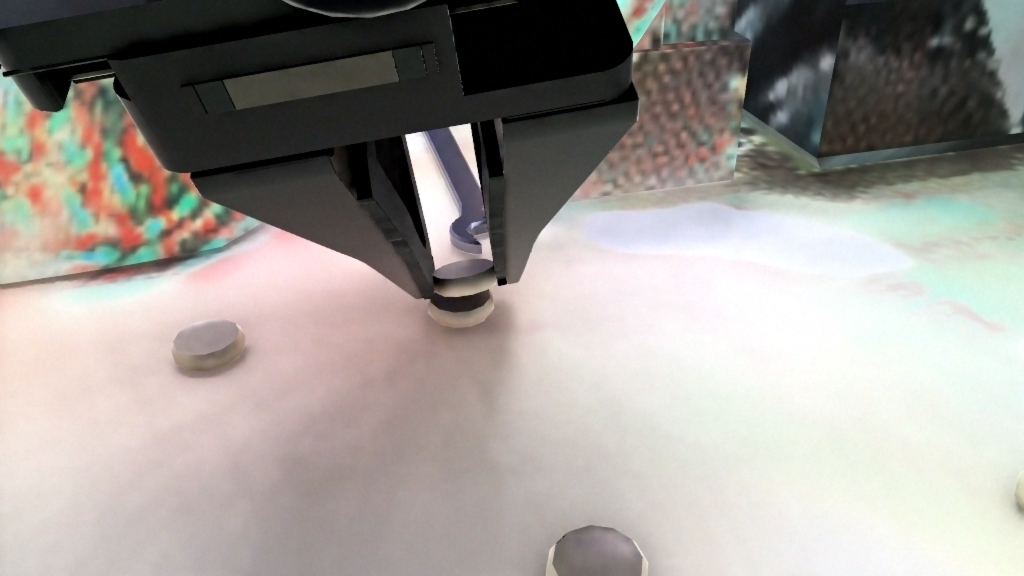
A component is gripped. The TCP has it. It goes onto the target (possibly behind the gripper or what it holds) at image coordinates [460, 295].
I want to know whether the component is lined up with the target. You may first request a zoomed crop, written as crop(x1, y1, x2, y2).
crop(380, 220, 550, 390)
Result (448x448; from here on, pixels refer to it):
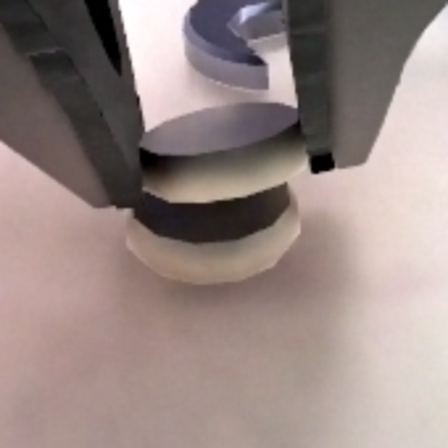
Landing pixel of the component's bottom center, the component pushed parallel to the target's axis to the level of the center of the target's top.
[230, 208]
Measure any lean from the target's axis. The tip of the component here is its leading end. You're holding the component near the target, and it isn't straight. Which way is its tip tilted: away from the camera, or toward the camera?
toward
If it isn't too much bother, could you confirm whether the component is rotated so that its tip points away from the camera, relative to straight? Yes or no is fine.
No
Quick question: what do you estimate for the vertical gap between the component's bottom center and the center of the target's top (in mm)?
4 mm
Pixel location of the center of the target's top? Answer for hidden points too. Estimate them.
[211, 199]
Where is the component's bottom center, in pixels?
[228, 174]
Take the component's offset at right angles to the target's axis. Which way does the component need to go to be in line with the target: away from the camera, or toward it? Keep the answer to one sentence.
It needs to go away from the camera.
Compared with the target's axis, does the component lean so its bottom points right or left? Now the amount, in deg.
Right, 7°
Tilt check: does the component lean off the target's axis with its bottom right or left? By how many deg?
Right, 7°
